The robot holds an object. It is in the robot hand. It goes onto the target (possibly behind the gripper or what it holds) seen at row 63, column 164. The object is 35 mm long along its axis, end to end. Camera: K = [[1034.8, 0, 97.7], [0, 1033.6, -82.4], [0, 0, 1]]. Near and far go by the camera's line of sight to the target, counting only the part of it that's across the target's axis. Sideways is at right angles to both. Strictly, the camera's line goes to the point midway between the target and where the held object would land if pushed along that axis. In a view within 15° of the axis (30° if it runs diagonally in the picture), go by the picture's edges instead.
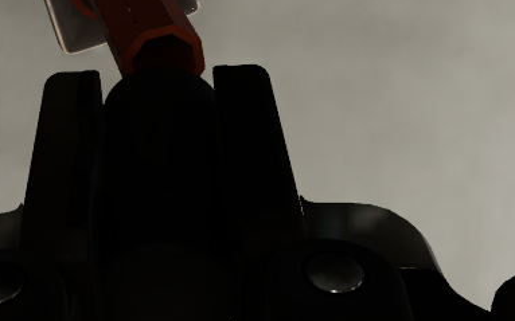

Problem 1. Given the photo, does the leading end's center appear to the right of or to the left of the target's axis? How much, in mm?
left, 3.5 mm

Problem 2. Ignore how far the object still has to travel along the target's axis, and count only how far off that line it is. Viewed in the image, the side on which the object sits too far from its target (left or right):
Left

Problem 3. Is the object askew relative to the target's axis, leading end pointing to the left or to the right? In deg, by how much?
right, 14°

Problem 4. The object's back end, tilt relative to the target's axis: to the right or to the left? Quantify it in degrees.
left, 14°

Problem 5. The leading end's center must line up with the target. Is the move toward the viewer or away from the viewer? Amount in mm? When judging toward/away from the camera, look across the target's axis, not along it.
toward, 3.4 mm
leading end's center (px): (162, 116)
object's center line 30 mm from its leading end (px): (164, 271)
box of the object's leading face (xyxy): [102, 65, 223, 165]
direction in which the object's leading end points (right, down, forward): [0.05, -0.41, 0.91]
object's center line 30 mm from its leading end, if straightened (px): (228, 254)
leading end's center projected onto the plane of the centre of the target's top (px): (151, 92)
